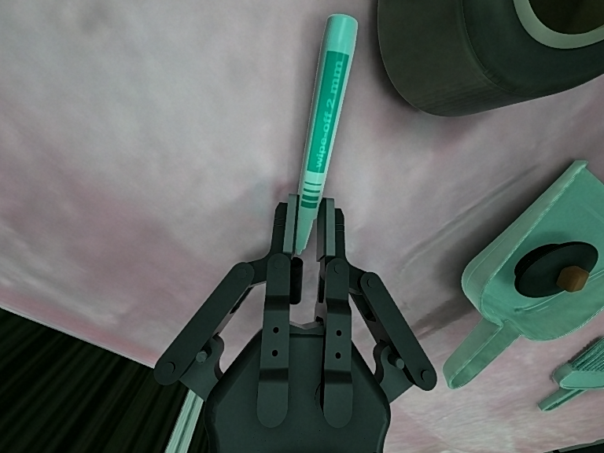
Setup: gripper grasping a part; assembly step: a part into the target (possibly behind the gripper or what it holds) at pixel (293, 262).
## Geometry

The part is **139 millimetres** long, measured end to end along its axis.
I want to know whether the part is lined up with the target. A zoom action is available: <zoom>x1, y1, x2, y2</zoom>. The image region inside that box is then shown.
<zoom>250, 180, 350, 280</zoom>
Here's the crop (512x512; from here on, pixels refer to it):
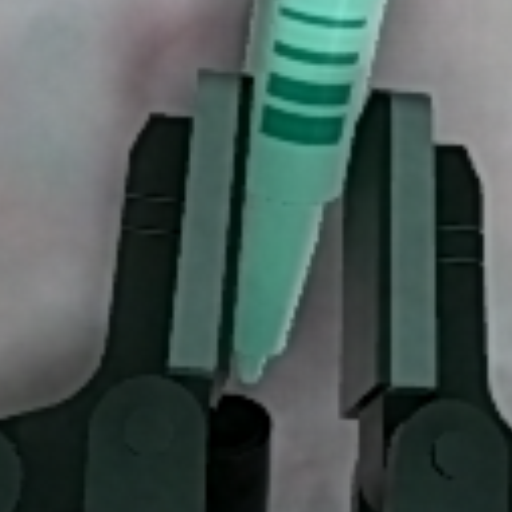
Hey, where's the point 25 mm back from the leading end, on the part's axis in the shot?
[273, 247]
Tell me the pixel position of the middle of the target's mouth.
[221, 423]
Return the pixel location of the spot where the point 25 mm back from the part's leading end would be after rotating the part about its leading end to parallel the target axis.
[247, 242]
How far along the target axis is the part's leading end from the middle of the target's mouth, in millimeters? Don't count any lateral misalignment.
6.6 mm
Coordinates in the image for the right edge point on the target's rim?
[260, 422]
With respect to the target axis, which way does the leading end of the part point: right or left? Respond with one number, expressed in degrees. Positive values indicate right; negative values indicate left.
-9
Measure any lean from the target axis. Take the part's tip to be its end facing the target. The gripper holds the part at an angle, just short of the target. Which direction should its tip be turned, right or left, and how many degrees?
Right, 9 degrees
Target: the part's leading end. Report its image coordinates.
[247, 380]
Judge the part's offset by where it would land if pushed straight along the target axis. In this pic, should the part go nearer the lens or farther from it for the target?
Nearer
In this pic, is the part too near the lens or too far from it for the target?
Too far
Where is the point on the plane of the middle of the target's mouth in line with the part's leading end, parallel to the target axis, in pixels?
[248, 413]
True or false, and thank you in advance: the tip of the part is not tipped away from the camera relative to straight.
False
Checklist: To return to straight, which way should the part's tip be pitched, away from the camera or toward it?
The tip should be pitched 3° toward the camera.
